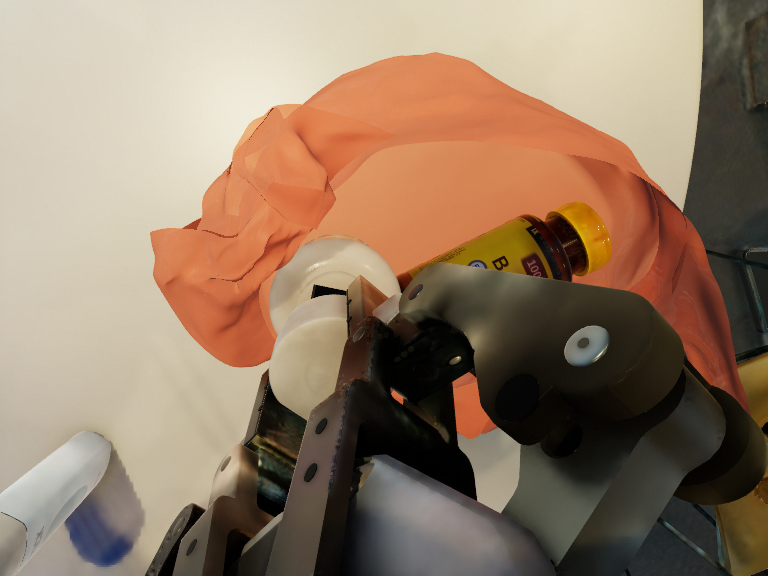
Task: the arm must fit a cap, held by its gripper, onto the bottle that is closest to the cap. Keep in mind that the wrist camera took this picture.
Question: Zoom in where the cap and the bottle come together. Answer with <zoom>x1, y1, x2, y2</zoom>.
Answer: <zoom>270, 240, 470, 440</zoom>
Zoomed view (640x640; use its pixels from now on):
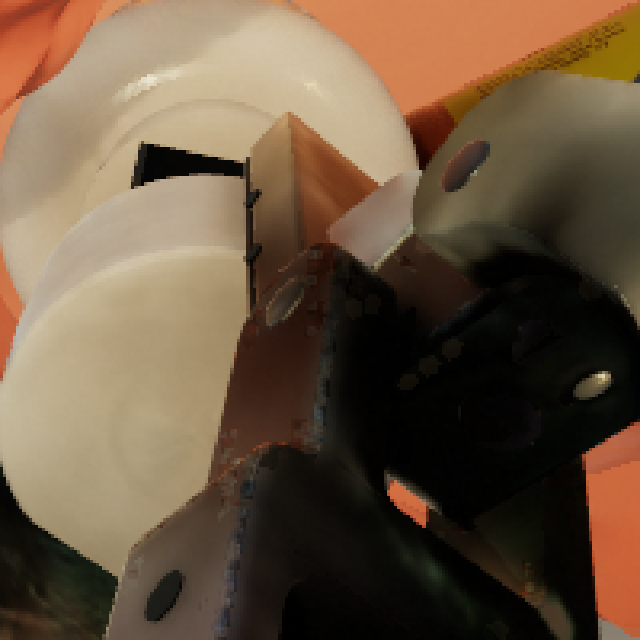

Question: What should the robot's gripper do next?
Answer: Swing the cap's back end 13° toward the top of the picture, pivoting on its leading end. Move the cap 7 mm toward the top of the picture. Then guide it straight on.
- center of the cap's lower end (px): (207, 337)
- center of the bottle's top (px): (211, 247)
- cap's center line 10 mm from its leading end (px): (205, 385)
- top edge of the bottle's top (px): (209, 113)
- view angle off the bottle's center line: 12°
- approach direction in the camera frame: [-0.10, -0.15, 0.98]
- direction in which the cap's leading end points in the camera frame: [-0.09, -0.38, 0.92]

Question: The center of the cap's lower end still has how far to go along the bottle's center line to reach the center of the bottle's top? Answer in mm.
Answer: Hard to tell when looking along the axis: roughly 0 to 17 mm. A look from the side would help.
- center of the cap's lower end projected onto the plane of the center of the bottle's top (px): (208, 307)
